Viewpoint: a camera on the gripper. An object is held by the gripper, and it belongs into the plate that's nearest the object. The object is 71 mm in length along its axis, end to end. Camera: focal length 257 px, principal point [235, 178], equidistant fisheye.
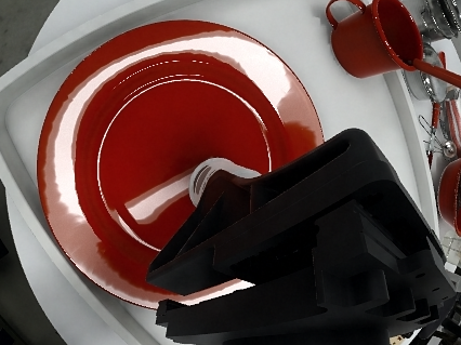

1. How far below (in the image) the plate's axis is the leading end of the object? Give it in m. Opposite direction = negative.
+0.0072
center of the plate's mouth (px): [189, 177]
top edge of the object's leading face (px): [217, 157]
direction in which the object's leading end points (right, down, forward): [-0.42, -0.15, 0.89]
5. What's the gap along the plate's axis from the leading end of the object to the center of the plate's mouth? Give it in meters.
Can't tell exactly when looking along the axis: probably 0.0000 to 0.0190 m. A side view would settle it.
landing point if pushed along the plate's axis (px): [213, 185]
